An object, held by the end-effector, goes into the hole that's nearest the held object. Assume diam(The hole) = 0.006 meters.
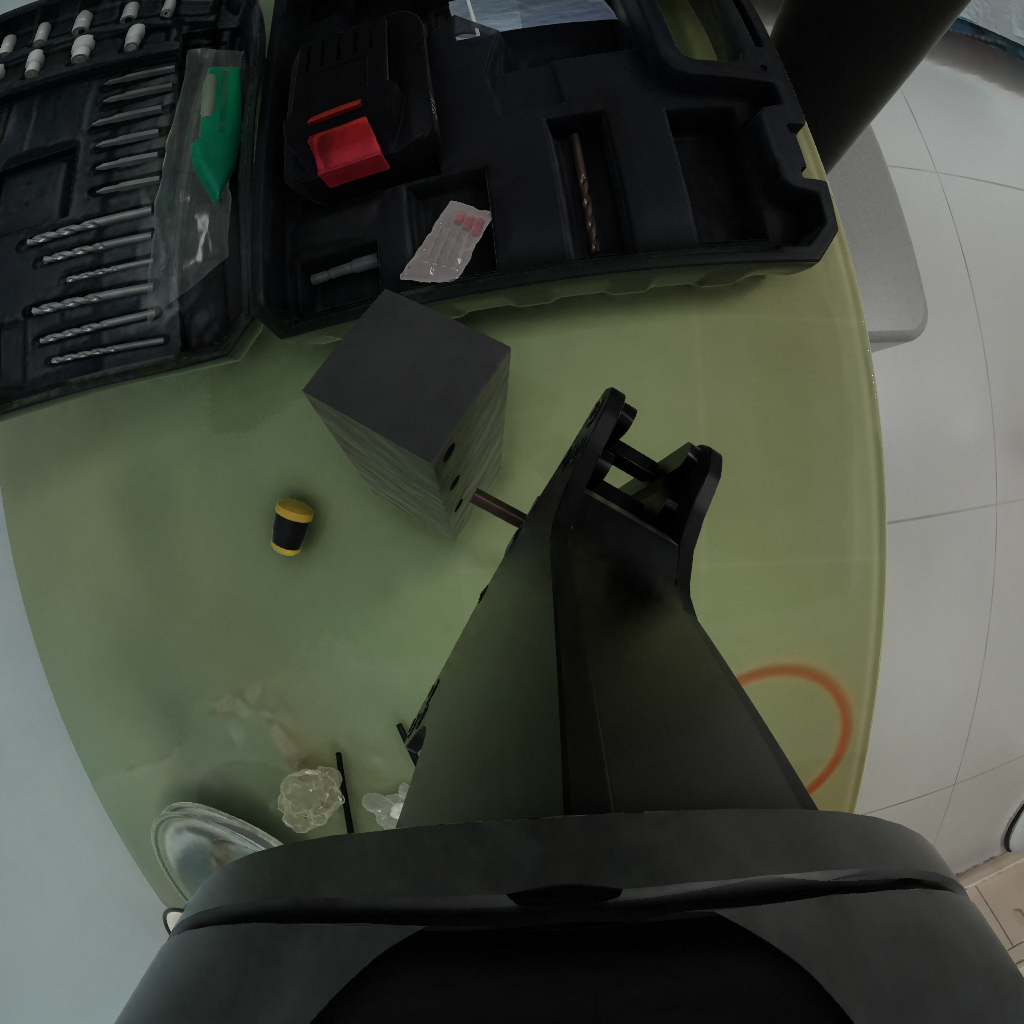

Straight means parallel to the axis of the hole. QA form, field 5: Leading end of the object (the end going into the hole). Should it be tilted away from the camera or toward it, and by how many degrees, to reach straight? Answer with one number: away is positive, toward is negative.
15°
